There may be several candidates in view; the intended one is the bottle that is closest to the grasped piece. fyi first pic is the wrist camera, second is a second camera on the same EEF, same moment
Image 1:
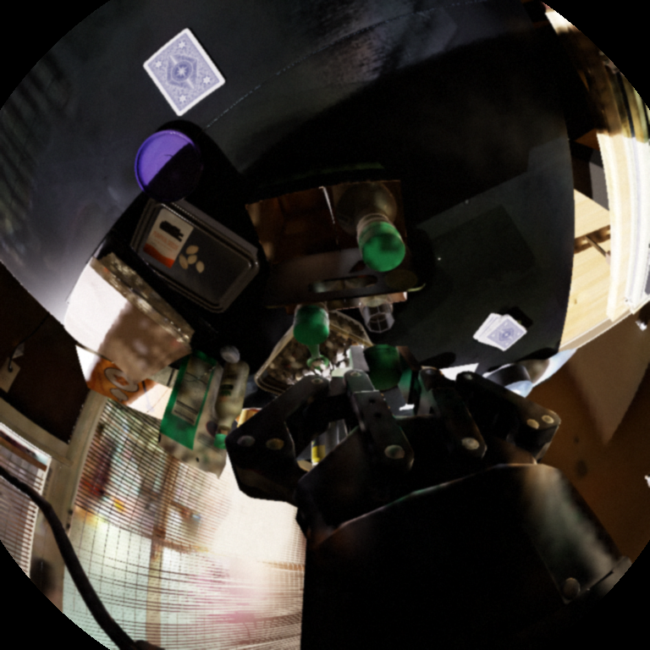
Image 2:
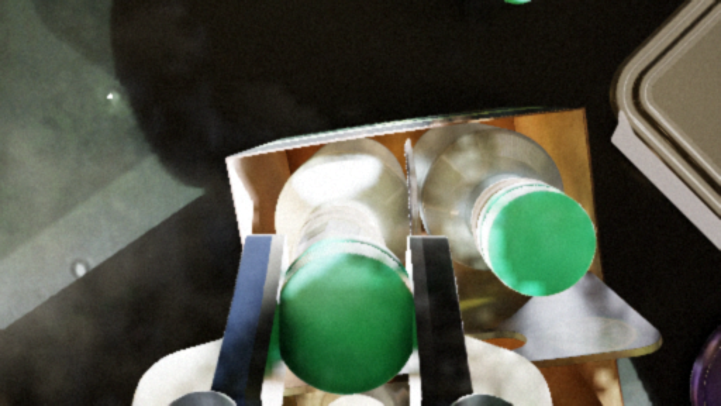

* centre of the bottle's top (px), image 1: x=379, y=322
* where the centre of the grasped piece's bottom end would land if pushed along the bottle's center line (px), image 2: x=352, y=261
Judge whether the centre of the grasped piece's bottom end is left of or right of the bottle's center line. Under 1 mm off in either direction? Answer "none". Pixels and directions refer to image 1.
left
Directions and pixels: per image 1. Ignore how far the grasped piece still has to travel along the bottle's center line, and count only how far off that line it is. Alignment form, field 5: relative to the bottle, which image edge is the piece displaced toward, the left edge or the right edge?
Left edge
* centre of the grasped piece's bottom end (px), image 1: x=379, y=356
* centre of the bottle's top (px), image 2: x=333, y=272
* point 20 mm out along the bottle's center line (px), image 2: x=327, y=297
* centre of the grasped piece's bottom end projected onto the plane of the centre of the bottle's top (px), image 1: x=373, y=325
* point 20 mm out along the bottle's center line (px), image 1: x=384, y=344
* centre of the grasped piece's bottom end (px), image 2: x=347, y=297
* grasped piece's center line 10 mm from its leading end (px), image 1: x=380, y=369
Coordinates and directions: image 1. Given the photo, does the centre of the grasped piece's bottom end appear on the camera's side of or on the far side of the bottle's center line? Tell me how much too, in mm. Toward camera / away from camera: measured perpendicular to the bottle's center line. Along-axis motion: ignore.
1.4 mm to the far side
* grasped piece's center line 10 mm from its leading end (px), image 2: x=346, y=313
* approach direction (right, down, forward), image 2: [0.02, -0.16, 0.99]
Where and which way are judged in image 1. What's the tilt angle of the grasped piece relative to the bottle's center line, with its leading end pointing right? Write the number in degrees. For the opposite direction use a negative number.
2
